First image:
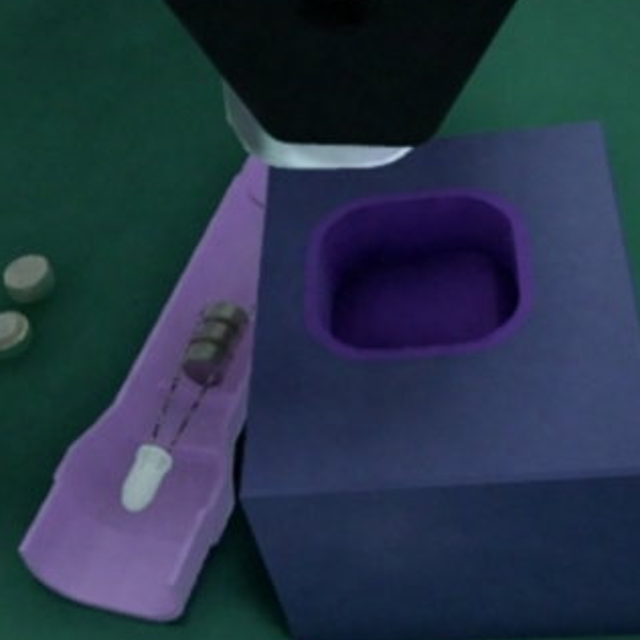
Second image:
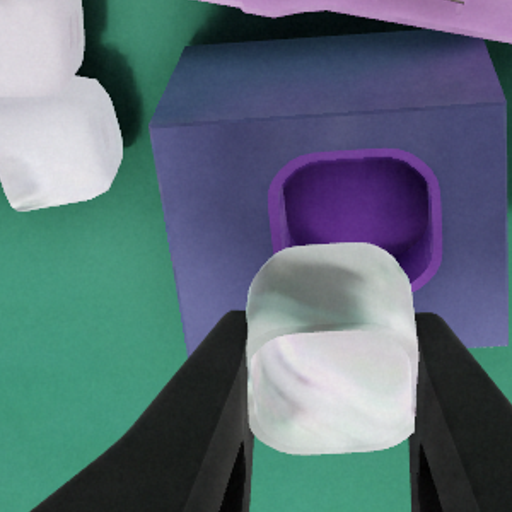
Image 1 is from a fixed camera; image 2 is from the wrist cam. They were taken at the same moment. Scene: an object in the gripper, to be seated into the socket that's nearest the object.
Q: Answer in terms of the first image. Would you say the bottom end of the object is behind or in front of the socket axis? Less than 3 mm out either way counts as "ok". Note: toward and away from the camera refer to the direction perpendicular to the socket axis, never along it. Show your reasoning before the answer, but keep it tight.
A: The first image: leading end at [331, 118], socket at [415, 269]
The second image: leading end at [332, 292], socket at [356, 227]
Let g be the gap along the axis, d the offset away from the first image's camera, and s the offset to the right in the first image
s ≈ -6.0 mm
In the first image it looks 16.0 mm out along the axis: 0.68 g + 0.73 d + 0.02 s = 16.0
In the second image it looks -3.0 mm across the axis (right is positive): 0.98 d + 0.19 s = -3.0
Solving: g = 25.7 mm, d = -1.9 mm
Final answer: ok

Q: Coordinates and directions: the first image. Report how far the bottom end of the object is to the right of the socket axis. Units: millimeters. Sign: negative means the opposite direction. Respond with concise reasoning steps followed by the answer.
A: Leading end at [331, 118], socket at [415, 269]
Gap along the axis ≈ 25.8 mm
Pushed straight in, it lands at [366, 290]
Its miss has a component of 52.6 px to the left
Scale that way ≈ 8.78 px/mm
Offset = 52.6 / 8.78 = 6.0 mm
Final answer: -6.0

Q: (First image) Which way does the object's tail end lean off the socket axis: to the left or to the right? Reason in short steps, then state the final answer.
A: Leading end at [331, 118]
10 mm back along its center line: [327, 36]
If it were straight, that would be at [314, 37]
The difference has a component of 13.1 px to the right
At about 10.81 px/mm, that's 13.1 / 10.81 = 1.2 mm
Its tail end leans asin(1.2 / 10) = 7° that way, so its leading end points to the left
Final answer: right

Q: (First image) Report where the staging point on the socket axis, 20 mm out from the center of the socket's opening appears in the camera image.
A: [395, 139]

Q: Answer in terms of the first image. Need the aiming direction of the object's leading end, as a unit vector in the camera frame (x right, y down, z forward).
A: [0.06, 0.68, 0.73]

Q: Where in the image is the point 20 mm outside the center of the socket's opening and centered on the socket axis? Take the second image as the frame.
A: [356, 303]

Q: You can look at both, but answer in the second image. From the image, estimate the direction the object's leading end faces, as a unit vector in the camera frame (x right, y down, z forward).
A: [0.00, -0.51, 0.86]

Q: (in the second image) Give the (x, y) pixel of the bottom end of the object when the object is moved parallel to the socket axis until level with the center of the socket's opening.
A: [335, 194]

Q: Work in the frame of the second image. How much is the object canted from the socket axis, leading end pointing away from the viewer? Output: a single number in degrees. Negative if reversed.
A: -7

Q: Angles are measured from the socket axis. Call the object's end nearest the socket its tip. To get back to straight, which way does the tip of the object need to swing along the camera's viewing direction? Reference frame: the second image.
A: Away from the camera

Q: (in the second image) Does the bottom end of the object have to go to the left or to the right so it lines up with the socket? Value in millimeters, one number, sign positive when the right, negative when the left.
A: 3.1

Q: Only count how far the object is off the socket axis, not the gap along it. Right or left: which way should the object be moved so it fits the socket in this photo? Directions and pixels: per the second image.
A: right
